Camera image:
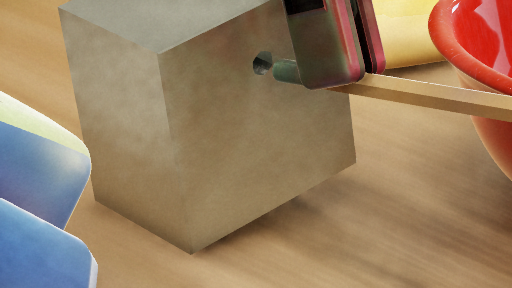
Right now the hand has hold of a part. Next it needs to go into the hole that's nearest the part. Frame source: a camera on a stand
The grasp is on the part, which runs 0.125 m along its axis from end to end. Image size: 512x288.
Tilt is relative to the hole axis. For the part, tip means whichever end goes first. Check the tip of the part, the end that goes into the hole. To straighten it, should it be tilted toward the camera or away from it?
Toward the camera

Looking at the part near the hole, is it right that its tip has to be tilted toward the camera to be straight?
Yes

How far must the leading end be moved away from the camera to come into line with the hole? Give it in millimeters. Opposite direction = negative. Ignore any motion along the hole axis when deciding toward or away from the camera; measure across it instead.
+4.0

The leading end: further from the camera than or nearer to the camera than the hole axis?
Nearer

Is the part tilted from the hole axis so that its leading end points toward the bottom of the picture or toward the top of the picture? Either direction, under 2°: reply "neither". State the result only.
Down

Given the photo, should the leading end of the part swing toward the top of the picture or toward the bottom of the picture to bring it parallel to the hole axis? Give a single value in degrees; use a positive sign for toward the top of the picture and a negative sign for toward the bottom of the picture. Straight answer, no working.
+10

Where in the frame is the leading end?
(279, 70)

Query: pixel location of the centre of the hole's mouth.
(262, 63)

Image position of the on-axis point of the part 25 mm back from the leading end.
(338, 79)

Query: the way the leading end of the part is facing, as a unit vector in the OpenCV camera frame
[-0.65, -0.14, 0.75]

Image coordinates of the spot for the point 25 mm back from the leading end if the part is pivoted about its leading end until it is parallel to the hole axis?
(337, 95)

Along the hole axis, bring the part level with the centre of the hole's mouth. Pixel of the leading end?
(254, 58)
